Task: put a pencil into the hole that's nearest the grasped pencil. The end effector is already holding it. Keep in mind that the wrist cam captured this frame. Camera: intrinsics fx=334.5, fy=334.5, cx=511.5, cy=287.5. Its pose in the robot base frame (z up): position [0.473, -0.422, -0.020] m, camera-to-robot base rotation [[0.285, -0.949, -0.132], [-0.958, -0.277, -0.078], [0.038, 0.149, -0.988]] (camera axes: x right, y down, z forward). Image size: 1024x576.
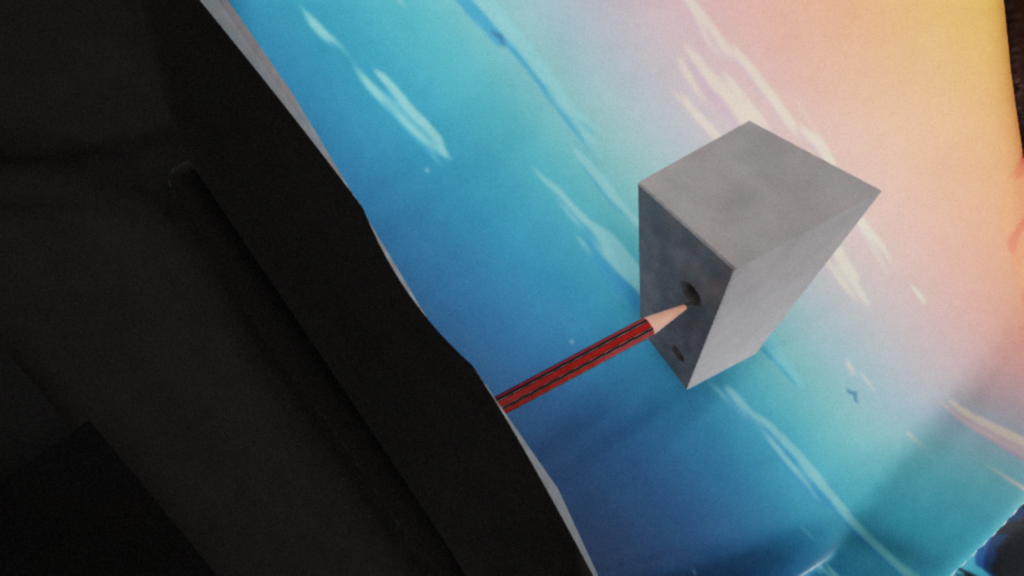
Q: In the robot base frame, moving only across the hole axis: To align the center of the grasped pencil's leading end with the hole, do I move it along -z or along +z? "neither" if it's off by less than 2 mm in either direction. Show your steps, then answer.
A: Move toward the bottom of the picture ≈ -3.1 mm, along [-0.64, -0.65, 0.41]
Move to the far side ≈ 2.5 mm, along [-0.29, -0.29, -0.91]
z: -3.1 × 0.41 + 2.5 × -0.91 = -3.5 mm
So: -z

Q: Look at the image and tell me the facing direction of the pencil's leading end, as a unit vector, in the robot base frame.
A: [0.71, -0.71, -0.01]

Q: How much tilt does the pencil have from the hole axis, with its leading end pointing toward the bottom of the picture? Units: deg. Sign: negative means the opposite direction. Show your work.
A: Leading end at (695, 301)
50 mm back along its center line: (572, 366)
If it were straight, that would be at (572, 366)
The difference has a component of 0.1 px toward the top of the picture
At about 2.86 px/mm, that's 0.1 / 2.86 = 0.0 mm
Its back end leans asin(0.0 / 50) = 0° that way
So: 0

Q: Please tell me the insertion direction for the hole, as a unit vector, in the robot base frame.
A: [0.71, -0.70, 0.00]
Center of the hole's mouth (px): (690, 293)
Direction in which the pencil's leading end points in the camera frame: [0.88, -0.48, -0.03]
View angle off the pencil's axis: 68°
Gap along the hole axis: 1.1 mm
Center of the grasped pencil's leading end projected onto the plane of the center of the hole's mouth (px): (698, 299)
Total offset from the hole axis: 4.0 mm
